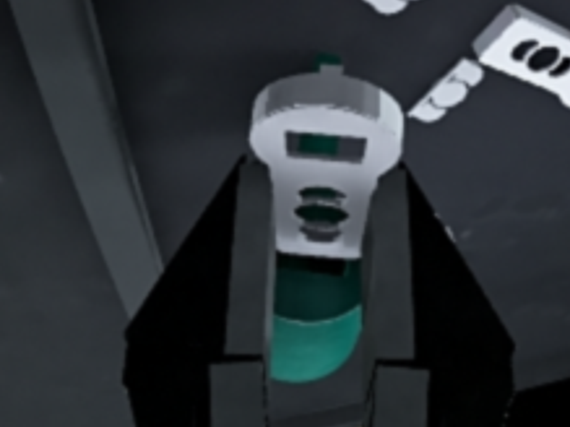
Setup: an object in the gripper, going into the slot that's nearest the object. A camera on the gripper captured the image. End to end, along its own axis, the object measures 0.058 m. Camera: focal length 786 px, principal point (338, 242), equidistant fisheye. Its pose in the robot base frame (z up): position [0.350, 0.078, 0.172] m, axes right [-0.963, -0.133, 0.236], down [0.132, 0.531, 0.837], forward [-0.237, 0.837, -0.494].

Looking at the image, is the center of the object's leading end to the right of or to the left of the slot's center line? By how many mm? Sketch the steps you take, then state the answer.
Leading end at (320, 239), slot at (305, 254)
Gap along the axis ≈ 4.0 mm
Pushed straight in, it lands at (318, 249)
Its miss has a component of 11.1 px right
Scale that way ≈ 4.6 px/mm
Offset = 11.1 / 4.6 = 2.4 mm
=> 2.4 mm right
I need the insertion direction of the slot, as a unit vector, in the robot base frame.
[0.00, 1.00, 0.00]
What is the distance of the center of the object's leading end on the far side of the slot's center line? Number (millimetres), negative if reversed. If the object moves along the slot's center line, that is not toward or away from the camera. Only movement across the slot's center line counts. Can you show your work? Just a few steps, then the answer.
Leading end at (320, 239), slot at (305, 254)
Gap along the axis ≈ 4.0 mm
Pushed straight in, it lands at (318, 249)
Its miss has a component of 7.7 px to the far side
Scale that way ≈ 3.89 px/mm
Offset = 7.7 / 3.89 = 2.0 mm
=> 2.0
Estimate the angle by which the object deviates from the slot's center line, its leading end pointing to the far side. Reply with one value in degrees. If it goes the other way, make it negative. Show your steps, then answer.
If it were straight, the object would be seen about 33° from end-on
It's seen about 23° from end-on
Its tail end leans 33 - 23 = 10° to the near side, so its leading end points to the far side
=> 10
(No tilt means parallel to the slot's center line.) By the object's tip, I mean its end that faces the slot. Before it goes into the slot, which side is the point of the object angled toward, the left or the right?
It's angled toward the right.
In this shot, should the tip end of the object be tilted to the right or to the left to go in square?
It should be tilted to the left.
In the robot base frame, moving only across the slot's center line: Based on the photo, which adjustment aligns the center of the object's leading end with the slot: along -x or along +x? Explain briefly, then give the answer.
Move right ≈ -2.4 mm, along [-0.92, 0.00, 0.38]
Move to the far side ≈ -2.0 mm, along [-0.38, 0.00, -0.92]
x: -2.4 × -0.92 + -2.0 × -0.38 = 3.0 mm
=> +x
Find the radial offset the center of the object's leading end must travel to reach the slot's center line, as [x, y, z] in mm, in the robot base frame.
[3.0, 0.0, 0.9]
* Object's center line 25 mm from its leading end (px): (323, 186)
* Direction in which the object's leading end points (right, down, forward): [-0.04, 0.39, 0.92]
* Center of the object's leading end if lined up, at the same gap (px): (307, 244)
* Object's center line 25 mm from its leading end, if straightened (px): (335, 168)
